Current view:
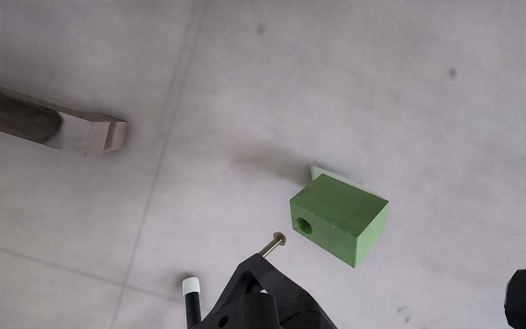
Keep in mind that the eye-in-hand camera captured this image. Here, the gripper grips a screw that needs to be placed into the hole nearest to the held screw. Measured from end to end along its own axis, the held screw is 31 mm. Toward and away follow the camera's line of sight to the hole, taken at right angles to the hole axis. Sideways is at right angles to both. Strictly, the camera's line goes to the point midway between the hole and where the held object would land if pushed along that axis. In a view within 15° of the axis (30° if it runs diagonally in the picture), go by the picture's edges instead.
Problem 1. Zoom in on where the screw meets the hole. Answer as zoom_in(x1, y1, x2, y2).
zoom_in(240, 190, 340, 290)
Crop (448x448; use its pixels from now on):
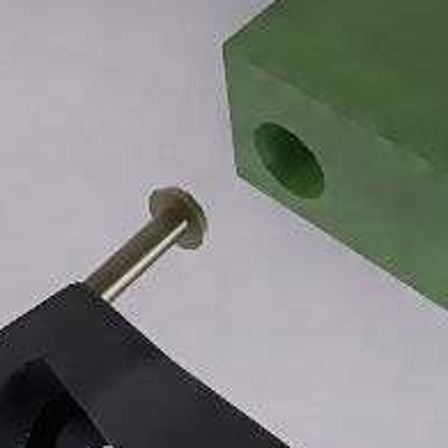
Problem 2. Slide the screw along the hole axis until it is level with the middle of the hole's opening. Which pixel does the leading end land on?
(245, 156)
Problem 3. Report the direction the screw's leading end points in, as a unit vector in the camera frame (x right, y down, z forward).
[0.67, -0.41, 0.62]
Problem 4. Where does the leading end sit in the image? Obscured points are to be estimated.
(188, 208)
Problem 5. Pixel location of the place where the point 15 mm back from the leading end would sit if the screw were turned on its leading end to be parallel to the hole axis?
(115, 273)
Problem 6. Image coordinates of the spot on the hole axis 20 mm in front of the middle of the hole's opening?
(195, 247)
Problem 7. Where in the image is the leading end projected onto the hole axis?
(230, 215)
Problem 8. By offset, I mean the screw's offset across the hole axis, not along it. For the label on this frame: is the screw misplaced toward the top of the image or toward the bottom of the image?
Top
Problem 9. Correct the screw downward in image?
Yes
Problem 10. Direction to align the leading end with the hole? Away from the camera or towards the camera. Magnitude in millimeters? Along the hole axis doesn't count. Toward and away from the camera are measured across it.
Towards, 9.0 mm
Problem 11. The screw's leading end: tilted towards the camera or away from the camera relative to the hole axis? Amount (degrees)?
Away, 8 degrees
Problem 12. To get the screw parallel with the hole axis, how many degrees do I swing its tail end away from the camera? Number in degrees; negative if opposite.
8
